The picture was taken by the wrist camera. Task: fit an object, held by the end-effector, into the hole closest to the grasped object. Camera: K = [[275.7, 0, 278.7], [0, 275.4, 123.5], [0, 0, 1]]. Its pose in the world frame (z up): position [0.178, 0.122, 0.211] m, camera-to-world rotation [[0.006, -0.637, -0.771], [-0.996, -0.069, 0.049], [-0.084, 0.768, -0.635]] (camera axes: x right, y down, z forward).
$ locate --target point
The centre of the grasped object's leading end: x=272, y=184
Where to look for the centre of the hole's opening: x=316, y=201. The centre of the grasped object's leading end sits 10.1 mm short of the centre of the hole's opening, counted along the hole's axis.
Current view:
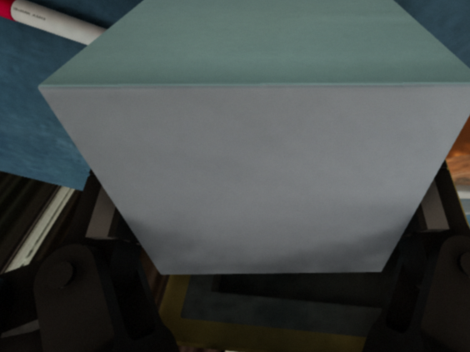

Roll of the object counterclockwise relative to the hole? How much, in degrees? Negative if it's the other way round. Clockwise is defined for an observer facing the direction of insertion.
5
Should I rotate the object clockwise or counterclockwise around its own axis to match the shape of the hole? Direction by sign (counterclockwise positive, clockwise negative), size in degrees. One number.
-5
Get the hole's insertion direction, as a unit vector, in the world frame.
[-1.00, 0.00, 0.00]
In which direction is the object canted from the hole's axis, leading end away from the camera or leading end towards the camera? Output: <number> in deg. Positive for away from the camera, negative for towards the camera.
-10
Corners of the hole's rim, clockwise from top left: x=244, y=128, x=389, y=138, x=426, y=312, x=210, y=291
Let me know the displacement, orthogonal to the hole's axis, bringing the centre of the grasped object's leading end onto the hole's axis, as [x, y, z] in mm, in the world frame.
[0.0, -19.1, 0.9]
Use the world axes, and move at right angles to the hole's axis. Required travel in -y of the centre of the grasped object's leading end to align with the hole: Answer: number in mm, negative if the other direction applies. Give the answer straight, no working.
19.1
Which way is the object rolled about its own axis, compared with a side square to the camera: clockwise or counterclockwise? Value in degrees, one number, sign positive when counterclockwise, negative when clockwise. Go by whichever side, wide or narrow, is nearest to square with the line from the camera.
-2
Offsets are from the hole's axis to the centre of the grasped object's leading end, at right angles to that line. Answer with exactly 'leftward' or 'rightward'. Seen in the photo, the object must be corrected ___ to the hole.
rightward
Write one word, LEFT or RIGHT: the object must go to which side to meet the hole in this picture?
RIGHT
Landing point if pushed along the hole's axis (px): x=272, y=195
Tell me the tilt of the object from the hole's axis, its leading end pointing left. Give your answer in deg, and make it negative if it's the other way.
-2
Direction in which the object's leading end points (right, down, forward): [0.00, 0.77, 0.64]
